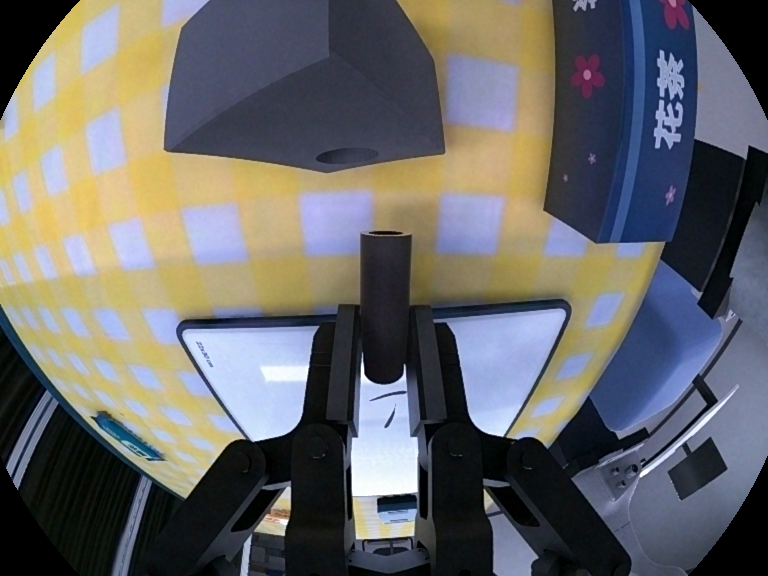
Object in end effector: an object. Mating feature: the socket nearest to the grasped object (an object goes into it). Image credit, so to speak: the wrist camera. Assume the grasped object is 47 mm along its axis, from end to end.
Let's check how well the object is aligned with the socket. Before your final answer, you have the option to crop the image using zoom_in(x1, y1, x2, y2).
zoom_in(210, 100, 600, 490)
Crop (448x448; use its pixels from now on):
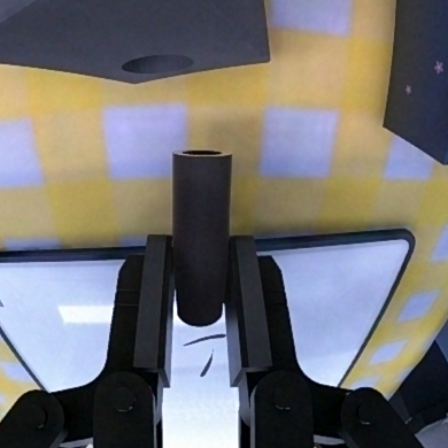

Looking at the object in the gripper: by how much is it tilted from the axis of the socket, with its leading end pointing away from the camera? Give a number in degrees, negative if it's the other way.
-3.8

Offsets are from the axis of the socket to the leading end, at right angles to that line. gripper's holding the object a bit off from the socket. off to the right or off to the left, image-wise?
to the right

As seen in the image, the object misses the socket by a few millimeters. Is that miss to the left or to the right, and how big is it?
To the right, 9.2 mm

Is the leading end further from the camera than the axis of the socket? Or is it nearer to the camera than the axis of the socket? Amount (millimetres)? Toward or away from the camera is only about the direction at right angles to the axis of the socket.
further, 8.9 mm

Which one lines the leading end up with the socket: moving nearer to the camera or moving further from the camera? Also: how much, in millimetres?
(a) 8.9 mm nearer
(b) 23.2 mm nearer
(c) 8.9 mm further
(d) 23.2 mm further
a

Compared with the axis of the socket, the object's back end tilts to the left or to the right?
left

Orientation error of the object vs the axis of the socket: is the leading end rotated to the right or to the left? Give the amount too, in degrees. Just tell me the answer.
right, 4.5°
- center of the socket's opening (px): (157, 64)
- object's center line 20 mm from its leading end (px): (201, 227)
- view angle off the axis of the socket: 75.3°
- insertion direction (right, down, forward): [-0.07, -0.98, -0.20]
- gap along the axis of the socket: 20.8 mm
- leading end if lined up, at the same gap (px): (163, 154)
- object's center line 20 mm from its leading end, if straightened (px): (207, 228)
